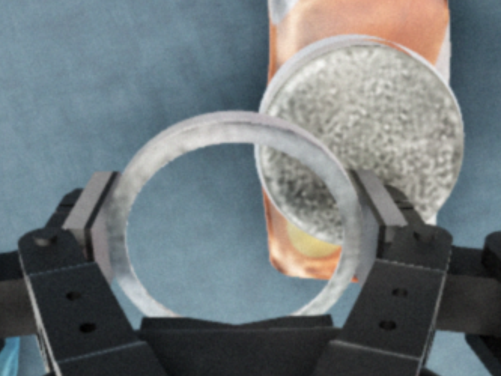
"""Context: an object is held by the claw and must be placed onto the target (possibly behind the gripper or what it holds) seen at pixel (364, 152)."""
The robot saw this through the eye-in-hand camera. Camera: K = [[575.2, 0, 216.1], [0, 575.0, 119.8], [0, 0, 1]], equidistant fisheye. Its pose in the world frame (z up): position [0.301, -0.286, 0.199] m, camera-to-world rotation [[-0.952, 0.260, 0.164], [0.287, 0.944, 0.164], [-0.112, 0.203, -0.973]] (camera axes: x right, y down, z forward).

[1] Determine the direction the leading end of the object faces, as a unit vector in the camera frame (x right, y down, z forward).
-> [0.02, -0.29, 0.96]
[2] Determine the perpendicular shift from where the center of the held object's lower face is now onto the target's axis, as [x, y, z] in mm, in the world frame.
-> [-36.7, -7.2, 0.0]
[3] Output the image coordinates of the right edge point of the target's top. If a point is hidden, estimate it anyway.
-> [464, 141]
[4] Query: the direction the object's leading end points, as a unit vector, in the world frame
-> [0.06, -0.11, -0.99]
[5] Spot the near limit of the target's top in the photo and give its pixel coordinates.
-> [355, 46]
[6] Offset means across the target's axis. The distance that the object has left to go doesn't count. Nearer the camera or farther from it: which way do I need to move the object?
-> Nearer the camera.
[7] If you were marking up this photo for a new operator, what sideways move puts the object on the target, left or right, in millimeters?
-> Right, 35.0 mm
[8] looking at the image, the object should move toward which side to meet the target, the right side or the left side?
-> the right side
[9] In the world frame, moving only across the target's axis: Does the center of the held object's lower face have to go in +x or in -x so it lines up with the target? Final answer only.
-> -x
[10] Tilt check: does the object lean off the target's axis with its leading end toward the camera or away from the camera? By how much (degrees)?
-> toward, 5.8 degrees
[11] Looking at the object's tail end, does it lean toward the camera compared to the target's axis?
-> no
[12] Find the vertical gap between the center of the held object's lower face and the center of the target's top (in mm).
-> 13.6 mm
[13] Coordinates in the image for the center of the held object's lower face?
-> [234, 230]
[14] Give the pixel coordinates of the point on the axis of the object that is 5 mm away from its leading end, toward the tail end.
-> [234, 240]
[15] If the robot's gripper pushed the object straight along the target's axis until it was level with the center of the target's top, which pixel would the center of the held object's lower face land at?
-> [238, 211]
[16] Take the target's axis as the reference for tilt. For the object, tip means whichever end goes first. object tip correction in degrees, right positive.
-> 4.5
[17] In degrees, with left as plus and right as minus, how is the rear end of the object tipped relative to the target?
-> -4.5°
